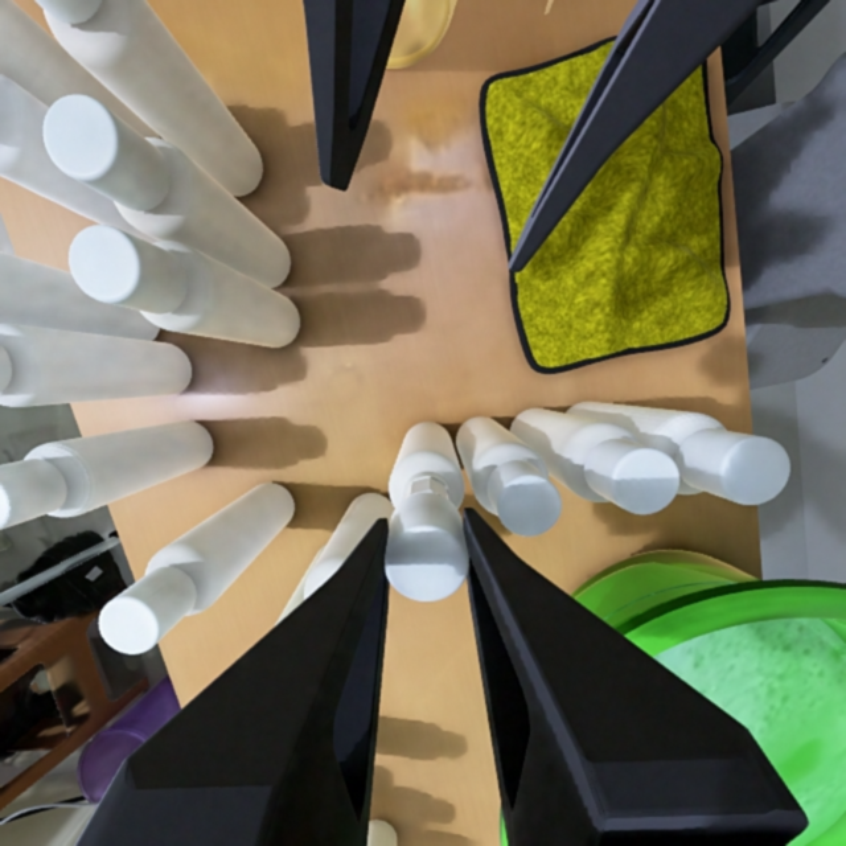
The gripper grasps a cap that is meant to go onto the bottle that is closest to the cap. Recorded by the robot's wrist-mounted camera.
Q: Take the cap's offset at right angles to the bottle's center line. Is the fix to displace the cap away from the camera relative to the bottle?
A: Yes
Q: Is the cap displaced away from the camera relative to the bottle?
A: No
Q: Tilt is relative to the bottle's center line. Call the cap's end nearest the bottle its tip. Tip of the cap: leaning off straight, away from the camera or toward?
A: Toward
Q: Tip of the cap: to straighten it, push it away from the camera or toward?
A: Away
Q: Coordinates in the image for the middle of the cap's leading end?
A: [426, 525]
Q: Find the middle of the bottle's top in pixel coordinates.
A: [426, 513]
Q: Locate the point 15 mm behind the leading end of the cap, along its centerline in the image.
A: [426, 550]
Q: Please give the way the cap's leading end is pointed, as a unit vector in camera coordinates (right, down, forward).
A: [0.00, -0.23, 0.97]
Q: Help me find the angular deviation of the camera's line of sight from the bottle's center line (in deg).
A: 23.2
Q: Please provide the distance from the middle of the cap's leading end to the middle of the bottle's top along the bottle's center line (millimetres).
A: 14
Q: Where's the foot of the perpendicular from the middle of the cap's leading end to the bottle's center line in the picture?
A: [426, 529]
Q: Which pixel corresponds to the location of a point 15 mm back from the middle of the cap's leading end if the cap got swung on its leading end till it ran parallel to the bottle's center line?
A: [425, 547]
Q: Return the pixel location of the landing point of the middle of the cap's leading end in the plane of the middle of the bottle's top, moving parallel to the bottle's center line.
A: [426, 510]
